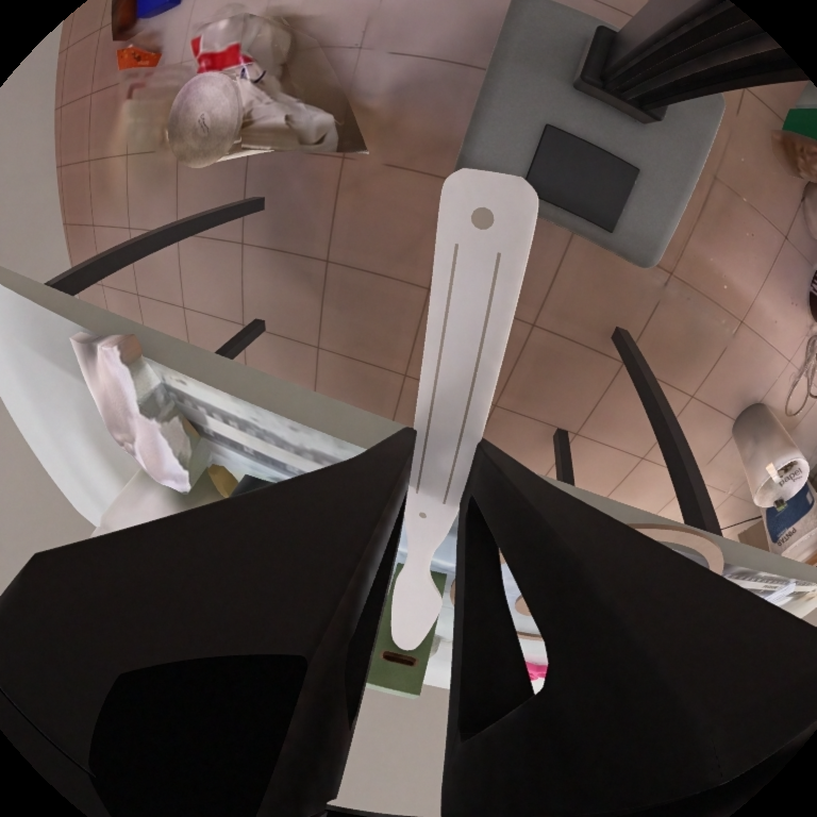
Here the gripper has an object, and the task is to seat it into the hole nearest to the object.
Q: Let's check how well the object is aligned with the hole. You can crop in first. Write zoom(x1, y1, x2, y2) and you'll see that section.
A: zoom(340, 590, 450, 700)
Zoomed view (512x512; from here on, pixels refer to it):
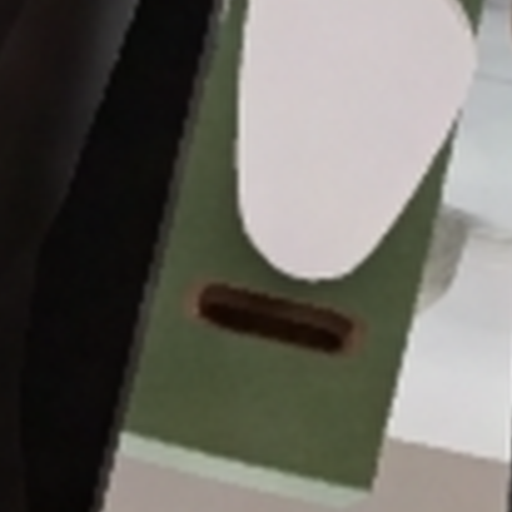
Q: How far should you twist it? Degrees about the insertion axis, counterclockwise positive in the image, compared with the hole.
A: +12
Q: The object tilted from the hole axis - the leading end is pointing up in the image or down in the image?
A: down
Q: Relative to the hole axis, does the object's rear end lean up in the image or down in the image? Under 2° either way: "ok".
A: up
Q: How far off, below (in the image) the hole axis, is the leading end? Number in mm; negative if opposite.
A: -4.2
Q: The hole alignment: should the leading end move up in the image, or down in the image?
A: down
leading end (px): (290, 269)
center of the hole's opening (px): (275, 318)
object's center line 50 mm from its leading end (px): (341, 97)
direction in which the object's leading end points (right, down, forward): [-0.10, 0.83, 0.55]
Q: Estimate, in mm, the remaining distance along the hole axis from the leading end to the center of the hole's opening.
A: Unclear from nearly end-on: about 0 to 15 mm. A side view would settle it.
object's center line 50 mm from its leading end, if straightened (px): (336, 157)
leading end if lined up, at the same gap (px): (281, 303)
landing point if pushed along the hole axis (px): (283, 285)
